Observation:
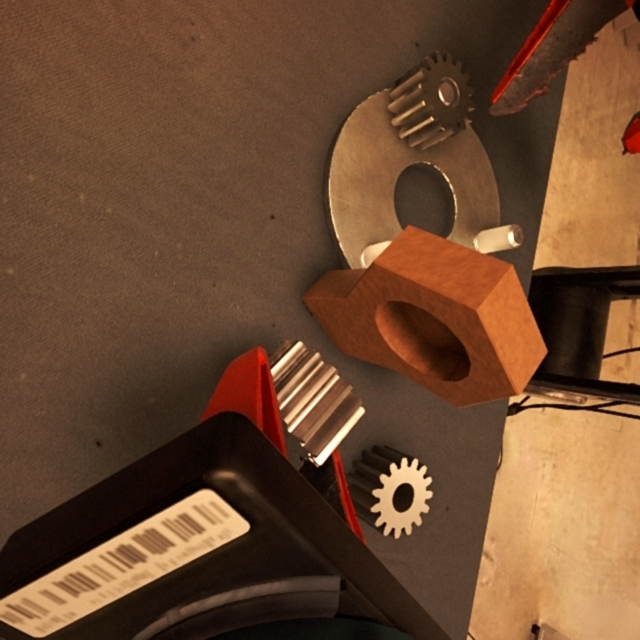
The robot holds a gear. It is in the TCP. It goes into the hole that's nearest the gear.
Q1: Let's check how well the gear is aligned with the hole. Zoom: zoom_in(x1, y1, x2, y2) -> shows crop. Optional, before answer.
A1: zoom_in(190, 130, 530, 470)
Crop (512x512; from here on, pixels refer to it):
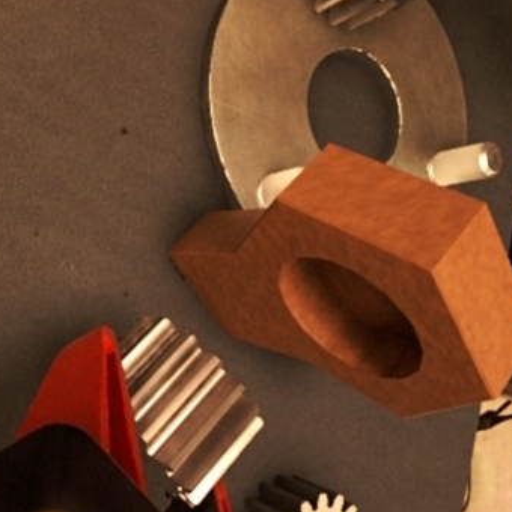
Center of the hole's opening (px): (345, 320)
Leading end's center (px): (198, 372)
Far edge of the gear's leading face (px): (188, 390)
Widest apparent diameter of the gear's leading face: 165 px
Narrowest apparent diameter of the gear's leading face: 46 px
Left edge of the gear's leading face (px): (138, 318)
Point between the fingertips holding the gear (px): (150, 404)
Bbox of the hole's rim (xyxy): [278, 257, 422, 378]
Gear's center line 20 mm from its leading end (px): (145, 430)
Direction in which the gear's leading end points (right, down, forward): [0.65, -0.66, 0.37]
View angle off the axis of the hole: 61°
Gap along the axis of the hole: 35 mm
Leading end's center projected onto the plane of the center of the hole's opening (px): (278, 284)
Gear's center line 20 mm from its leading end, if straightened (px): (145, 430)
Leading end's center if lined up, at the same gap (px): (265, 417)
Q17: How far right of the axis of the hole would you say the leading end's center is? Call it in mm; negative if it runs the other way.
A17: -20
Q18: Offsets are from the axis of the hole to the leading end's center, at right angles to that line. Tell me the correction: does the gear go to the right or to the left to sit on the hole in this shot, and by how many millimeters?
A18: To the right, 20 millimeters
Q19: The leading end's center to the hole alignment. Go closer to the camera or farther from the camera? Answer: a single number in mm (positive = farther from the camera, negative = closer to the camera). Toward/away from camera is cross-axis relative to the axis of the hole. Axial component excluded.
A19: -9
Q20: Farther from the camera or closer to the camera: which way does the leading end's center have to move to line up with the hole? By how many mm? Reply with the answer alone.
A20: Closer, 9 mm
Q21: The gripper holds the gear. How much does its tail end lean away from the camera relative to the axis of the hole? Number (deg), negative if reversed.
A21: 0
